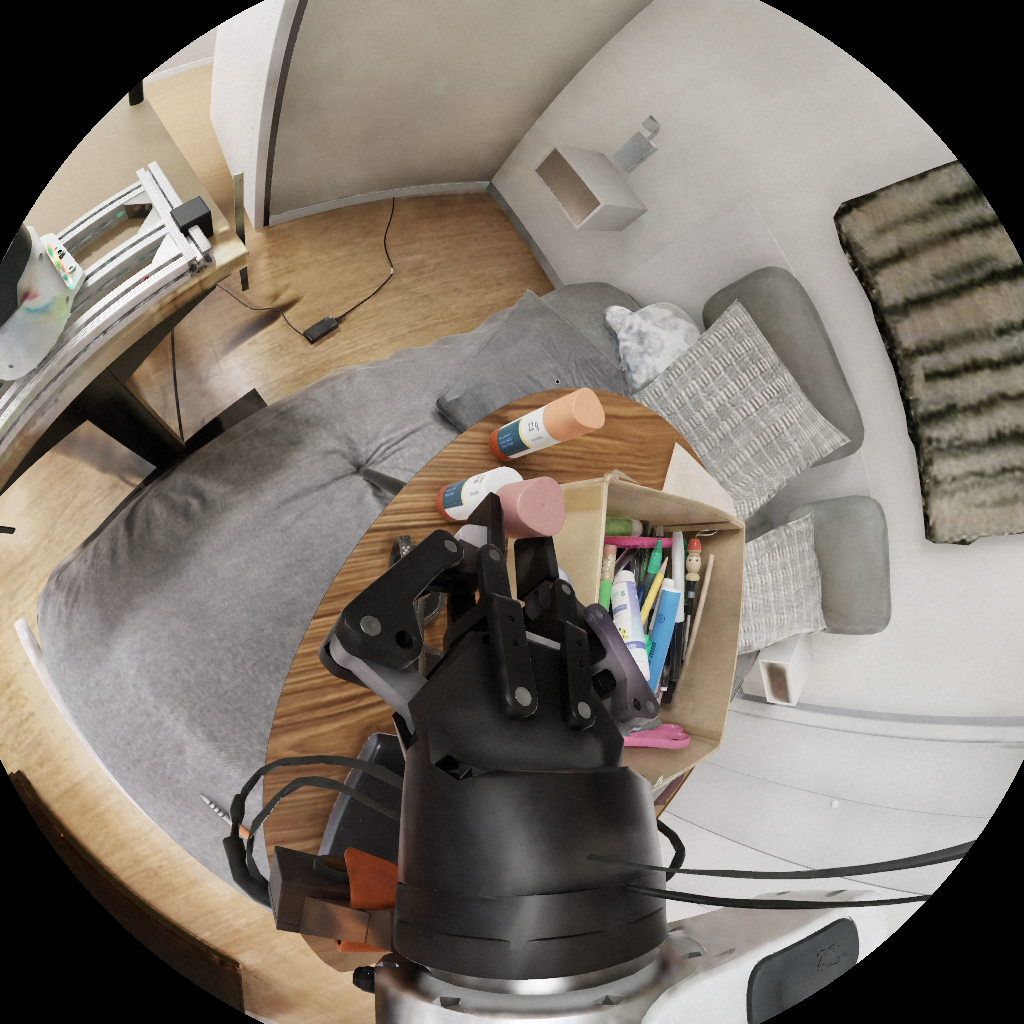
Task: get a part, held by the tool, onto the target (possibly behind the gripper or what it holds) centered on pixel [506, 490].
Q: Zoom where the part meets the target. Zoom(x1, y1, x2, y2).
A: zoom(390, 430, 580, 620)
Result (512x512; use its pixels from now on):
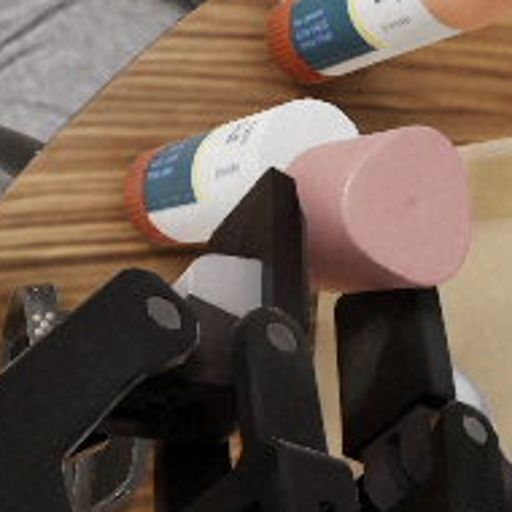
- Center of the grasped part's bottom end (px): (337, 217)
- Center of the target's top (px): (314, 162)
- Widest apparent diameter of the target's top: 128 px
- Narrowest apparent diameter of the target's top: 108 px
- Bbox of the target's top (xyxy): [257, 98, 367, 225]
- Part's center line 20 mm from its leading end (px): (400, 208)
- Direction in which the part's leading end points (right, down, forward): [-0.52, 0.08, 0.85]
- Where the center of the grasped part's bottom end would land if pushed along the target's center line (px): (271, 226)
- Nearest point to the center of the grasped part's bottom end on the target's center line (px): (381, 146)

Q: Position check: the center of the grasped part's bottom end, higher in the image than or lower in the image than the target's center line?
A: Lower

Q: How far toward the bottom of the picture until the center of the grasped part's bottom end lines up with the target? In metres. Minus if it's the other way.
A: -0.0115

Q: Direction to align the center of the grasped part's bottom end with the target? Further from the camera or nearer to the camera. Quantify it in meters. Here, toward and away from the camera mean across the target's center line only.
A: Further, 0.0129 m

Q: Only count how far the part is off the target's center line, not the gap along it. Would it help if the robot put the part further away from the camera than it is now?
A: Yes
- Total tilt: 0.4°
